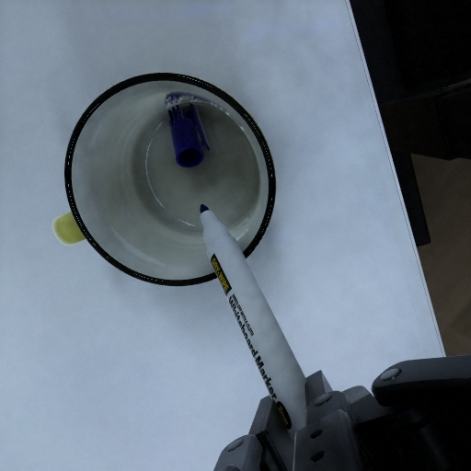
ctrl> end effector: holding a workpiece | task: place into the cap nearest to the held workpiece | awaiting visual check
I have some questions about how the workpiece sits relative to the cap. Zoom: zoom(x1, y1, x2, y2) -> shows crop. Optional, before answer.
zoom(120, 130, 250, 260)
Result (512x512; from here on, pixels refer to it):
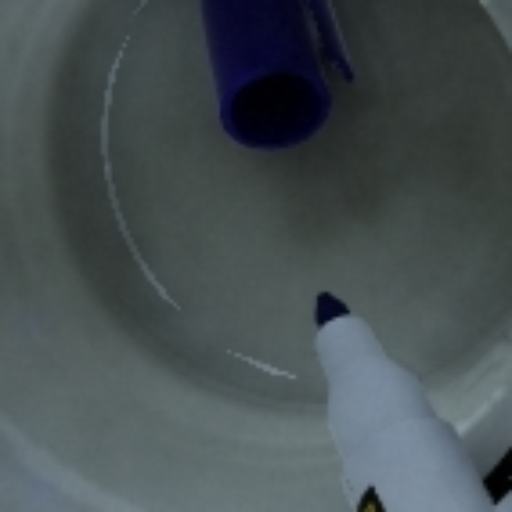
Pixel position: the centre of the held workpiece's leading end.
x=322, y=295
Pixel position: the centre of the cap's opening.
x=276, y=109
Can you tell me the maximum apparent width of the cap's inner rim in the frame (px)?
93 px
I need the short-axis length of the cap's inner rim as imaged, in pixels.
69 px
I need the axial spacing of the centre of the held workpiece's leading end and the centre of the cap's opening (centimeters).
3.33 cm
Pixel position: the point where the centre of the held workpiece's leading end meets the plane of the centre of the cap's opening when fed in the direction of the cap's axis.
x=278, y=119
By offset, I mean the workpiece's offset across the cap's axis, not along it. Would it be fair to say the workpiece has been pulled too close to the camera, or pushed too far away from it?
pushed
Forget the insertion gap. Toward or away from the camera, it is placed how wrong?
Too far away from the camera
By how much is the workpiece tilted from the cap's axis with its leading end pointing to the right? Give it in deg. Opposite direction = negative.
-9
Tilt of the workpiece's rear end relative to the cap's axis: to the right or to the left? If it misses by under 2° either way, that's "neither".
Right
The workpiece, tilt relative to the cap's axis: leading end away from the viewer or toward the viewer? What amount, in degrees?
Away, 2°
